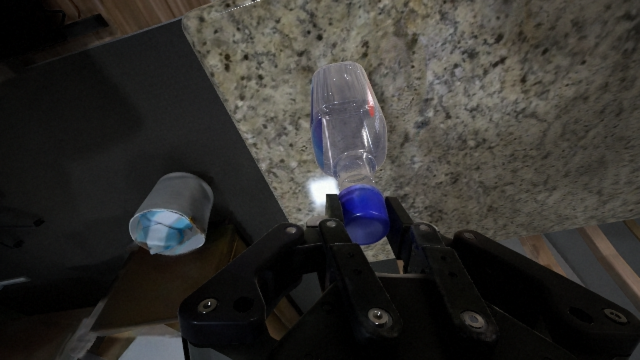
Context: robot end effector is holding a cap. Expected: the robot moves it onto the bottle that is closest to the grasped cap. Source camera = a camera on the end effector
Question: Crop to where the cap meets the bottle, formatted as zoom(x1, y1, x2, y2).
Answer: zoom(310, 120, 410, 220)
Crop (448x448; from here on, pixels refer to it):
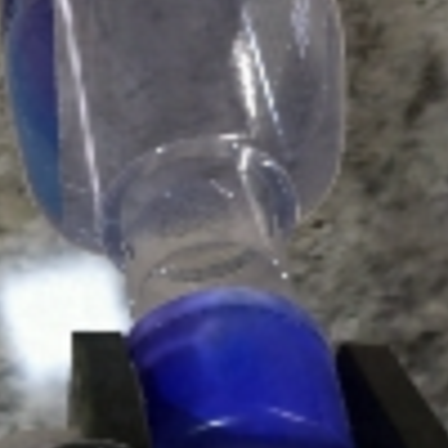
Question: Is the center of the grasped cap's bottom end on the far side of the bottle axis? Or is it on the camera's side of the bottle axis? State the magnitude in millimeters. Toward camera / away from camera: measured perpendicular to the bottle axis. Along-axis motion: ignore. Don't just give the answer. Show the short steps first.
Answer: Leading end at (221, 368), bottle at (211, 299)
Gap along the axis ≈ 17.0 mm
Pushed straight on, it lands at (207, 288)
Its miss has a component of 11.5 px towards the camera
Scale that way ≈ 4.86 px/mm
Offset = 11.5 / 4.86 = 2.4 mm
Answer: camera's side, 2.4 mm
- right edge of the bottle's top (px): (294, 285)
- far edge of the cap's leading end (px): (233, 440)
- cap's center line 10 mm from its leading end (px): (229, 421)
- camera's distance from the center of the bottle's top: 18.5 cm
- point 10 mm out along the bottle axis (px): (219, 345)
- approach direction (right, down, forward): [-0.01, -0.65, 0.76]
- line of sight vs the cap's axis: 45°
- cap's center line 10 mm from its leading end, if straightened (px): (230, 421)
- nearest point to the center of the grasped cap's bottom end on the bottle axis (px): (225, 379)
